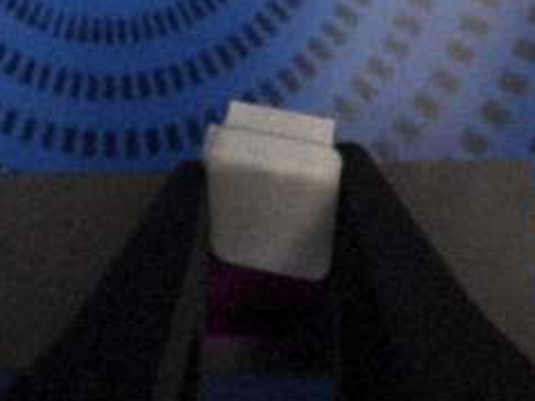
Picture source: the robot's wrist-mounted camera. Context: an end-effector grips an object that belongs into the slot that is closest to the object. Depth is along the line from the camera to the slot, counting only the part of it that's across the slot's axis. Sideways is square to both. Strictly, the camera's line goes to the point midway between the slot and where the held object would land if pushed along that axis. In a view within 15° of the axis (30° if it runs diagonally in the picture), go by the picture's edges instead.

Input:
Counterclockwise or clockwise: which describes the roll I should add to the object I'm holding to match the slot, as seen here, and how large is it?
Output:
Counterclockwise, 8°.
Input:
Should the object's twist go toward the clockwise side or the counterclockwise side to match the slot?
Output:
counterclockwise
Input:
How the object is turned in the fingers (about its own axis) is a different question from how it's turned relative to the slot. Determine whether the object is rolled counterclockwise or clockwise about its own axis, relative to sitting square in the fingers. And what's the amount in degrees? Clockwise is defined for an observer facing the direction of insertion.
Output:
Clockwise, 10 degrees
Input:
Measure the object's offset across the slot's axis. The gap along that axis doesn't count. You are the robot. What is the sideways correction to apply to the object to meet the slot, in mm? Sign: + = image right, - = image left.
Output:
-6 mm
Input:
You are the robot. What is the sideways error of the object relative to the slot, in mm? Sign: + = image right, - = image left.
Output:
+6 mm
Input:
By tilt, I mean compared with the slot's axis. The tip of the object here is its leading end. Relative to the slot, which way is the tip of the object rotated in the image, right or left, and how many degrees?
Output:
Left, 11 degrees
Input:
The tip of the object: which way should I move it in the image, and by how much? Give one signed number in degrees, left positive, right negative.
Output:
-11°
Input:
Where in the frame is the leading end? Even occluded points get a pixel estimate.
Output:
(273, 244)
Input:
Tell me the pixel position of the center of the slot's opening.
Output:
(239, 299)
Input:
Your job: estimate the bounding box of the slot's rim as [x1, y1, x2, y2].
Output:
[171, 263, 309, 336]
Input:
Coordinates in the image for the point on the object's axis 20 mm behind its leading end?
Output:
(275, 155)
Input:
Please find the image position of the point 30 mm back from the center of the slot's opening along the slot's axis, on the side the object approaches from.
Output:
(180, 184)
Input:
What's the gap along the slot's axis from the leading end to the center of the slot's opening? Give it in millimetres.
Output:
9 mm
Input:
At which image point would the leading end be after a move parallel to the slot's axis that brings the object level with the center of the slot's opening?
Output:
(285, 274)
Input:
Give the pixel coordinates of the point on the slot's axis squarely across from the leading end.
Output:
(224, 270)
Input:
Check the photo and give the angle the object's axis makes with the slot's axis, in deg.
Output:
11 degrees
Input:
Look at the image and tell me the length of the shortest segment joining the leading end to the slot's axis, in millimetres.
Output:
6 mm
